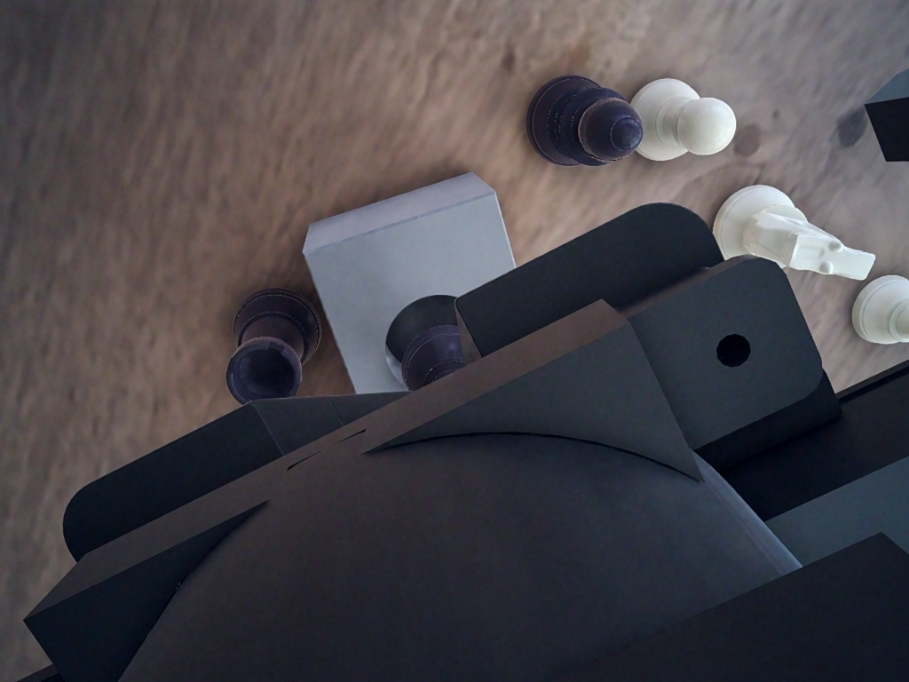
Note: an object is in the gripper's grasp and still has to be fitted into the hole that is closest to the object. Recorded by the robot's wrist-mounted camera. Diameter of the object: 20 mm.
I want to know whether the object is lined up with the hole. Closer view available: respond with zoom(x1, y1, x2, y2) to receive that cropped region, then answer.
zoom(350, 250, 560, 460)
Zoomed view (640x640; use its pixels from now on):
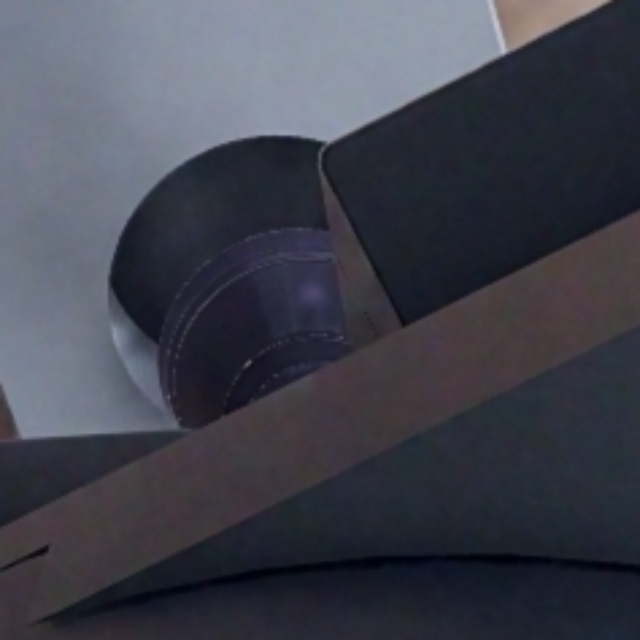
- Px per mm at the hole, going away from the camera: 12.8
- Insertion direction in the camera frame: [-0.12, -0.32, 0.94]
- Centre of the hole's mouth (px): [272, 294]
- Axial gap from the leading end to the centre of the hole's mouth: 3.1 mm
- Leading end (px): [294, 356]

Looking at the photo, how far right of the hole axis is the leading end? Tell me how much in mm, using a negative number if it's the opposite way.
0.1
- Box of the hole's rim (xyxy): [108, 136, 434, 445]
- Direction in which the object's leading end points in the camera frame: [-0.13, -0.37, 0.92]
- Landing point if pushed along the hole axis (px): [289, 341]

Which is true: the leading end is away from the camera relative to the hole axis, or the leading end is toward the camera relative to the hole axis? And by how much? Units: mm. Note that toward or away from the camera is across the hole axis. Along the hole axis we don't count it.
Away, 4.0 mm

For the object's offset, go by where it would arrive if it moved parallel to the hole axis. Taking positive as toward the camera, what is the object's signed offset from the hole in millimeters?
-4.0 mm

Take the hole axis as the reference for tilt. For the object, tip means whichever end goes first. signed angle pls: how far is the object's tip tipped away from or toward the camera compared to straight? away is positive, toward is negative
-3.1°
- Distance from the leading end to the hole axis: 4.0 mm
